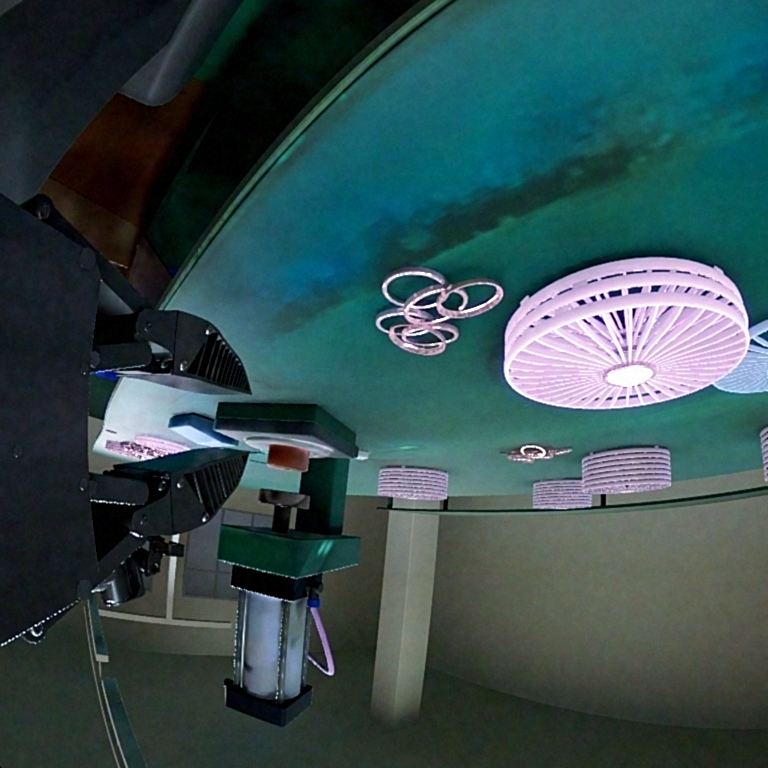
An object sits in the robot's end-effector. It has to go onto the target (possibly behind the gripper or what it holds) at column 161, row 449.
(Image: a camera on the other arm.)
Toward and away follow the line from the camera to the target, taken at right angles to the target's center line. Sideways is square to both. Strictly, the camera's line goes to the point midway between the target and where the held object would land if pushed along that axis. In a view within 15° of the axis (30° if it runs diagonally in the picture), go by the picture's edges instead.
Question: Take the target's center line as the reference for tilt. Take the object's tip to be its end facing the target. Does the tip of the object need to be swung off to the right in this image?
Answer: No.
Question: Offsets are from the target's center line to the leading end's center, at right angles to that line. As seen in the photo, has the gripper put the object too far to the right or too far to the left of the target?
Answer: It has put it too far to the right.
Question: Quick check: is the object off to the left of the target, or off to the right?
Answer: It's off to the right.
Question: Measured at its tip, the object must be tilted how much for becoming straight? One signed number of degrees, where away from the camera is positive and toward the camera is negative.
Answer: +4°
